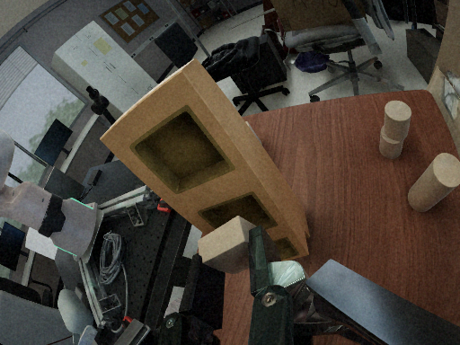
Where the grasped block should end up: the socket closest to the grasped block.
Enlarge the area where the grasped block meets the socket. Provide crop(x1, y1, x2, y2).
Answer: crop(160, 170, 300, 310)
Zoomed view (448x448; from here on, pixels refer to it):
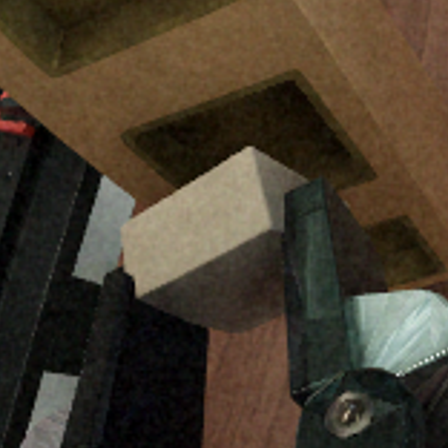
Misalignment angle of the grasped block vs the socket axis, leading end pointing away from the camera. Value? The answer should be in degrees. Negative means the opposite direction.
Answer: +1
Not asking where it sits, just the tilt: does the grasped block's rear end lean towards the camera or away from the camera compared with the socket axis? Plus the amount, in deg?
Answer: towards, 1°
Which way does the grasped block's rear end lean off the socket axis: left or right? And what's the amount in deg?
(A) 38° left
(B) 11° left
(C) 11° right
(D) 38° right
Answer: C
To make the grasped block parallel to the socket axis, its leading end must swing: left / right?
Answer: right
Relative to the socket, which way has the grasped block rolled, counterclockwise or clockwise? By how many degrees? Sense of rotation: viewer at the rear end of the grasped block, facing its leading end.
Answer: counterclockwise, 9°
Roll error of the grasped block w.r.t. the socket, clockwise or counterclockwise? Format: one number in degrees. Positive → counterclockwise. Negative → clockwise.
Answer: +9
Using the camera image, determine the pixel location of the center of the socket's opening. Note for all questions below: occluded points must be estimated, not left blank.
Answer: (251, 159)
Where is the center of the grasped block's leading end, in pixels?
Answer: (235, 216)
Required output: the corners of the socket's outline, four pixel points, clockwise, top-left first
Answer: (126, 137), (292, 78), (367, 176), (221, 218)
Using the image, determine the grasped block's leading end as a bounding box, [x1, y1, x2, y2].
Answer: [114, 142, 349, 270]
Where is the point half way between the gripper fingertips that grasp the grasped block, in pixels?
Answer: (240, 263)
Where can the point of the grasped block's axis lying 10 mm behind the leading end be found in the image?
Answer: (245, 266)
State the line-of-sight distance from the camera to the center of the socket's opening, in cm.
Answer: 12.1 cm
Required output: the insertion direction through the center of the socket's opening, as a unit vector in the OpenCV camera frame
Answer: [0.04, -0.67, 0.75]
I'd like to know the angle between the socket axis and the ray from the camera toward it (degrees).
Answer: 55°
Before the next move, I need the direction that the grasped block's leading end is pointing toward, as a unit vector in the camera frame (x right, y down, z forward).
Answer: [-0.16, -0.64, 0.75]
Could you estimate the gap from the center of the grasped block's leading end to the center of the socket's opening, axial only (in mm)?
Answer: 13.2 mm
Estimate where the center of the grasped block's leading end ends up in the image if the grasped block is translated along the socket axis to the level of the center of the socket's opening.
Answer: (237, 154)
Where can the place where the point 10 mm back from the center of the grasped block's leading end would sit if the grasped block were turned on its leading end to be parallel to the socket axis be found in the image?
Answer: (233, 267)
